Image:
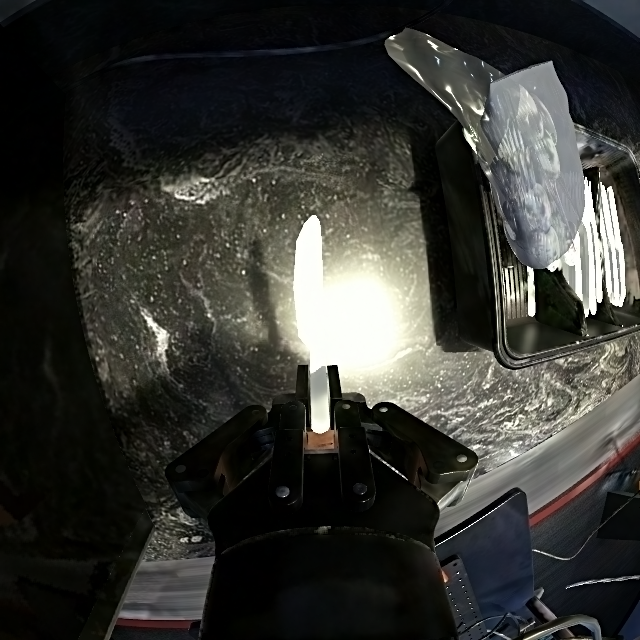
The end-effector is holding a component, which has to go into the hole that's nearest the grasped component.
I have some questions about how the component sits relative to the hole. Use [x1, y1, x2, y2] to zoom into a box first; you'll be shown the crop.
[270, 360, 370, 460]
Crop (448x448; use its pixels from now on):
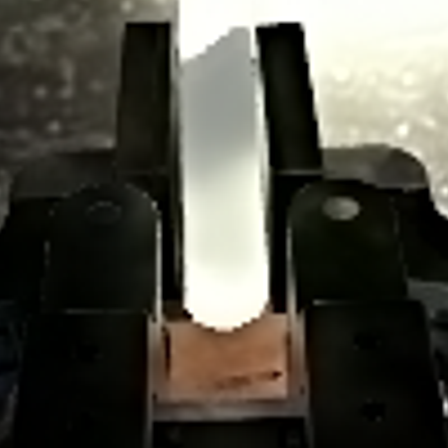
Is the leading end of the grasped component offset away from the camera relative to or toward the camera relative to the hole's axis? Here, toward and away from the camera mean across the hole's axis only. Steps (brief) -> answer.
Leading end at (230,324), hole at (239,381)
Gap along the axis ≈ 6.4 mm
Pushed straight in, it lands at (233,352)
Its miss has a component of 29.9 px away from the camera
Scale that way ≈ 4.47 px/mm
Offset = 29.9 / 4.47 = 6.7 mm
=> away
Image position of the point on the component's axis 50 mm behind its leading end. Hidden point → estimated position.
(210,67)
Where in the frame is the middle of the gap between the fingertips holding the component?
(216,76)
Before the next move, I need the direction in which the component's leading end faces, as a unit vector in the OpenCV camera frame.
[0.06, 0.90, 0.42]
